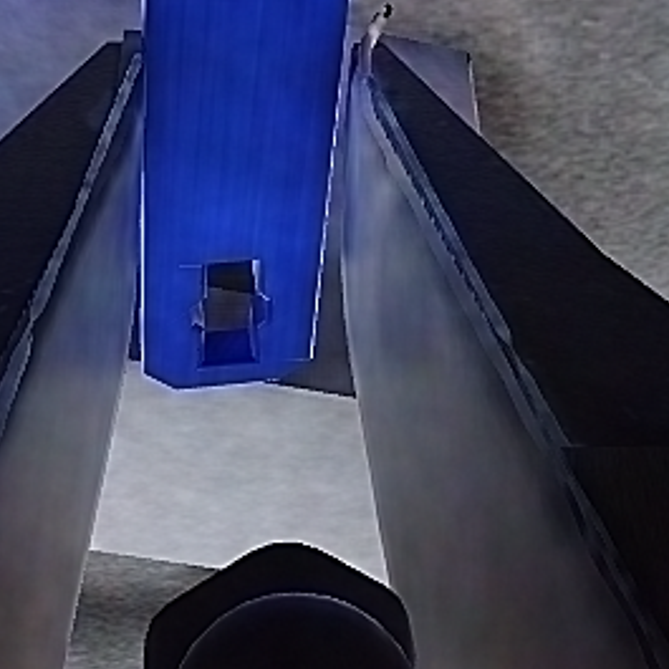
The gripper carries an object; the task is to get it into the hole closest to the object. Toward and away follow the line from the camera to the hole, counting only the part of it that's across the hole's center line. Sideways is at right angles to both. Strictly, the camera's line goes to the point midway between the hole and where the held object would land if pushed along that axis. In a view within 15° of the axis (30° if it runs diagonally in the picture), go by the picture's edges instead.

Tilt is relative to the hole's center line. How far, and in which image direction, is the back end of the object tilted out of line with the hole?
14° to the left
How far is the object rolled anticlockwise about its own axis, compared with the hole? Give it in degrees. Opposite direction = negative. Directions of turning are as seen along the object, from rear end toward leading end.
7
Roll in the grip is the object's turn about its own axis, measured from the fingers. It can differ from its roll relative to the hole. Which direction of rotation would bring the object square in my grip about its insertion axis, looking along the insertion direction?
Clockwise
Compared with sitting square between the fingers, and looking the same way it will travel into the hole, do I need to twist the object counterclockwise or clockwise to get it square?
clockwise
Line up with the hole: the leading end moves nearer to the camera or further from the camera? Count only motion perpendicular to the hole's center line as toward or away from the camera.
Further
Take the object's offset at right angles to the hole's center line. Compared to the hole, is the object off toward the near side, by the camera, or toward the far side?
Toward the near side, 15.1 mm.
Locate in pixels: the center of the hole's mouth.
[213, 263]
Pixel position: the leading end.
[225, 368]
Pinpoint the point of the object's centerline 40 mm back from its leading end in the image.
[240, 79]
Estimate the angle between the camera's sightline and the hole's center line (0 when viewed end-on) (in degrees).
38 deg
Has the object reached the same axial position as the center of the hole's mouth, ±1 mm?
No
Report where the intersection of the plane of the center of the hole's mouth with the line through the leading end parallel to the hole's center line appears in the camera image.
[206, 403]
